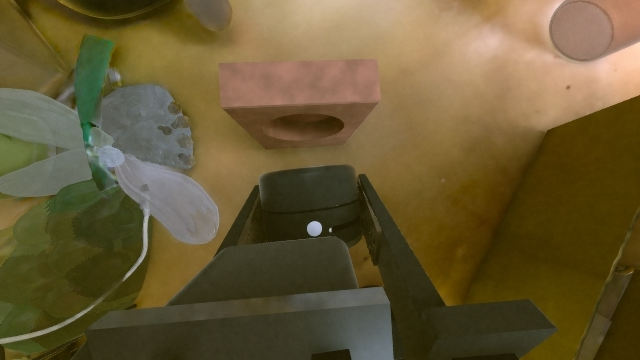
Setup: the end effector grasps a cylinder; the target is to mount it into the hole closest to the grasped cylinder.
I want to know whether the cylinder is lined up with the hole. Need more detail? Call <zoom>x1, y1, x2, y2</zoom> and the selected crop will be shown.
<zoom>180, 70, 430, 320</zoom>
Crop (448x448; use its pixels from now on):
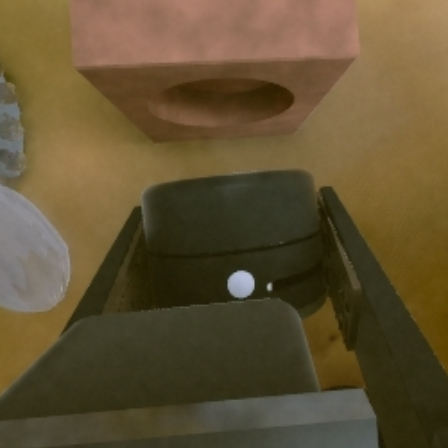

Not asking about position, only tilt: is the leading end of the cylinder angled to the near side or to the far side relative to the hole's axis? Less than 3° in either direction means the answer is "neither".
Near side

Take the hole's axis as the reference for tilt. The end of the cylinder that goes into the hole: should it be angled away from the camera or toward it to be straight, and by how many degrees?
Away from the camera, 4°

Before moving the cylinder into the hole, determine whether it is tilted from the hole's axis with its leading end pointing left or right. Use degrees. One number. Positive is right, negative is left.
-2

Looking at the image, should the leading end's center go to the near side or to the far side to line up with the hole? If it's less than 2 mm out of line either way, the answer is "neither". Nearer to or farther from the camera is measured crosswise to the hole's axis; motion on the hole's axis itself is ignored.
Far side

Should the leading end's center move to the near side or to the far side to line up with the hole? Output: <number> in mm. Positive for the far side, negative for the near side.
20.2

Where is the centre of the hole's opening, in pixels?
(222, 107)

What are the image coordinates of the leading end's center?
(227, 177)

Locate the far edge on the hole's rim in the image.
(224, 126)

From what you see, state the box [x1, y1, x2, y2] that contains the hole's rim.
[148, 78, 294, 126]

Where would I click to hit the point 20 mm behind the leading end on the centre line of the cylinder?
(234, 237)

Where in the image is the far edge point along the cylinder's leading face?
(227, 179)

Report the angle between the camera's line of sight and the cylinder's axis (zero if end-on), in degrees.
88

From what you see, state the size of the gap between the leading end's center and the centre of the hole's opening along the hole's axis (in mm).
30.0

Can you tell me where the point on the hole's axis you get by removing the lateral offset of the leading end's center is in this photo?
(228, 183)

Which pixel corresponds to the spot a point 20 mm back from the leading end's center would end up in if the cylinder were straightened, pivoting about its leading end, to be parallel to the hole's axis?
(232, 238)

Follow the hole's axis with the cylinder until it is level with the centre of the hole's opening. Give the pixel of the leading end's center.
(221, 87)
